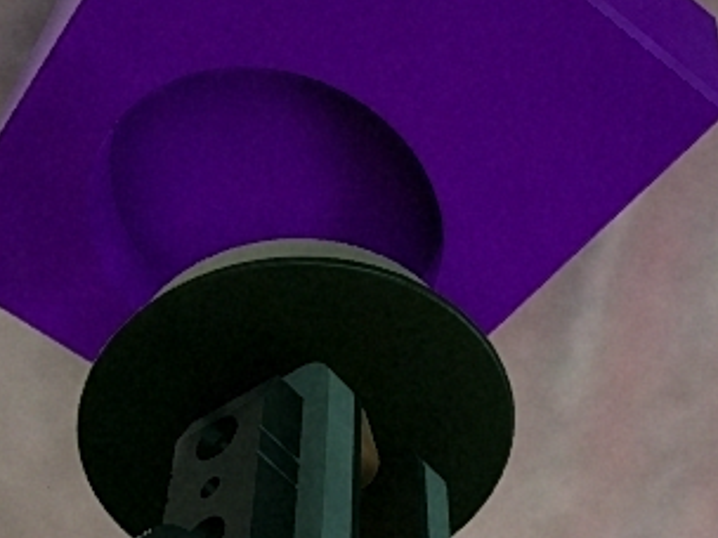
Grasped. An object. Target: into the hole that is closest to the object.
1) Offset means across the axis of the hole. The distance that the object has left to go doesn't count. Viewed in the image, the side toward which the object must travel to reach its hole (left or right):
Left
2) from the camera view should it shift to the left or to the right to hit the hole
to the left
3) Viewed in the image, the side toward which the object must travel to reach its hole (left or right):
Left
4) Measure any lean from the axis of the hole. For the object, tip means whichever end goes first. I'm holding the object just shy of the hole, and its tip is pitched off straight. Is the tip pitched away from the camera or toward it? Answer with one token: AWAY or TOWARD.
AWAY
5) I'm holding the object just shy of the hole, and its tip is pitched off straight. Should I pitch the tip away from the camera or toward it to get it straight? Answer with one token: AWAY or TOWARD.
TOWARD
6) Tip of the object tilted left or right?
Left
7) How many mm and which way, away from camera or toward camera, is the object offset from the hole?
3 mm toward the camera.
